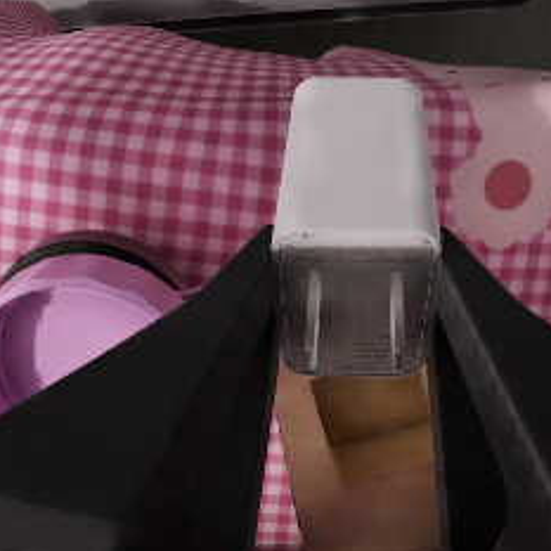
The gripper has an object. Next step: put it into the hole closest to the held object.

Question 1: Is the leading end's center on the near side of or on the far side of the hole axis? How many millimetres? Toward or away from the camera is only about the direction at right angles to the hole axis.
far side, 0.7 mm
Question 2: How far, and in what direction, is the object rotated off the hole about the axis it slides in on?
15 degrees clockwise
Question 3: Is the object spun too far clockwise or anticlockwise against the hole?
clockwise
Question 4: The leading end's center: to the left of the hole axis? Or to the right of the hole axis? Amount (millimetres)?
left, 1.5 mm
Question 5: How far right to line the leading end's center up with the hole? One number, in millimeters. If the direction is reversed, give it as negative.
1.5
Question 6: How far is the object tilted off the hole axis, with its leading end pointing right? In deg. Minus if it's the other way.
-8
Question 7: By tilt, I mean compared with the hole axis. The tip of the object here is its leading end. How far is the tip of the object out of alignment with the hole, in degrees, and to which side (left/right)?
8 degrees, left
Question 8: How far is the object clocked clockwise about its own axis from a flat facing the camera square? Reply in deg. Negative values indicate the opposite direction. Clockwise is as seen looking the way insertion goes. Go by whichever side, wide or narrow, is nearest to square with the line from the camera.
0
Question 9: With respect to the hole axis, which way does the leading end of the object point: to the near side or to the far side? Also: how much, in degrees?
far side, 29 deg
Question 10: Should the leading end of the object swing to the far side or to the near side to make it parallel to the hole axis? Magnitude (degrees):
near side, 29 deg
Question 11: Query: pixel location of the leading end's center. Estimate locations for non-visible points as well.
(354, 291)
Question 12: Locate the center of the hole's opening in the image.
(384, 409)
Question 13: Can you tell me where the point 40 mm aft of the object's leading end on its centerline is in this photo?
(358, 142)
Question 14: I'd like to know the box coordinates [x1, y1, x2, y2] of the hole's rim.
[307, 351, 483, 485]
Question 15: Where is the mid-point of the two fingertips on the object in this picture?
(355, 252)
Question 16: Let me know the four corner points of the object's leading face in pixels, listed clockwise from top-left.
(306, 219), (404, 220), (413, 378), (291, 375)
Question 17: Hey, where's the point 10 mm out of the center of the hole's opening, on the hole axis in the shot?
(377, 373)
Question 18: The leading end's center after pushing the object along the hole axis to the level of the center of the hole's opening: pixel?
(377, 409)
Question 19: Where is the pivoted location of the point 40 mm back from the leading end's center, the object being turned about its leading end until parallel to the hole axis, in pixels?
(318, 107)
